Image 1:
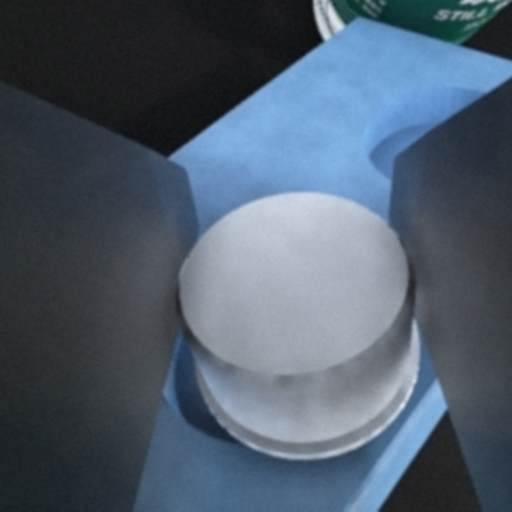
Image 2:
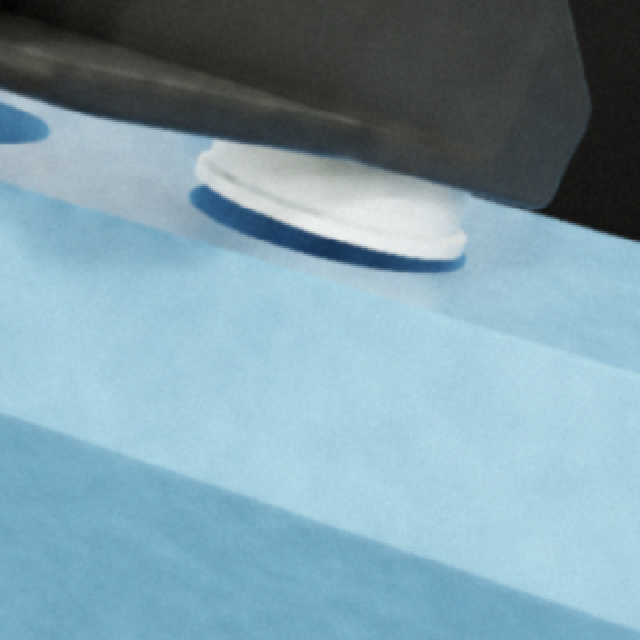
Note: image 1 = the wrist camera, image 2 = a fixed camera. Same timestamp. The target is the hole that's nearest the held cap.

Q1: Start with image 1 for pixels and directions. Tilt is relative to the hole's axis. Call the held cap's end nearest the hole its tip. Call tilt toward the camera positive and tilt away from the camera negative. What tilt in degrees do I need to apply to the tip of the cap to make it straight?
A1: -4°

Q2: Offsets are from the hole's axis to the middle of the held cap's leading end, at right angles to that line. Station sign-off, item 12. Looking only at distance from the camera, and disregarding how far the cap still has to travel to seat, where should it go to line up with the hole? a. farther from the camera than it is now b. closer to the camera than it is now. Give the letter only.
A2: a

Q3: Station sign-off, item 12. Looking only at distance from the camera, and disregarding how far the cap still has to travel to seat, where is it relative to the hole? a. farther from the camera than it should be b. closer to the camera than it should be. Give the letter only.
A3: b

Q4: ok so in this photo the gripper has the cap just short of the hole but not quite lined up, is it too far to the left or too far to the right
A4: too far to the right

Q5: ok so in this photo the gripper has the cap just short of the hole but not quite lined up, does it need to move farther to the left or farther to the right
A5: farther to the left
